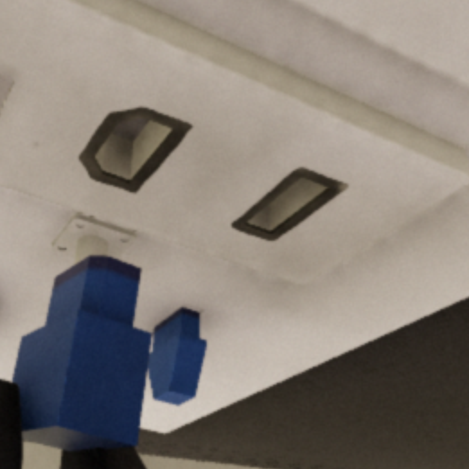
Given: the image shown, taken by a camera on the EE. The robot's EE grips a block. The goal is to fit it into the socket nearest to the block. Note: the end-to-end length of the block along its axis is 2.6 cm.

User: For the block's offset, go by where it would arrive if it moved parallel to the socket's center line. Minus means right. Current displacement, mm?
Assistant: 4.2 mm

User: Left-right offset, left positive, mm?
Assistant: 4.2 mm

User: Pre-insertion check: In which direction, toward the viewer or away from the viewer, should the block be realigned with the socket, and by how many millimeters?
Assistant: Away from the viewer, 6.3 mm

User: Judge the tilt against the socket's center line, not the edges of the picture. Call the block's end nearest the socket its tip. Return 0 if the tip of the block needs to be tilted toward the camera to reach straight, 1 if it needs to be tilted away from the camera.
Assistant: 1

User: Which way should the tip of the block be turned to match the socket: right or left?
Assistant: Left

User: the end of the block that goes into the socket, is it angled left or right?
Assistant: right

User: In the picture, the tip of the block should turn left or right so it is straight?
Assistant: left
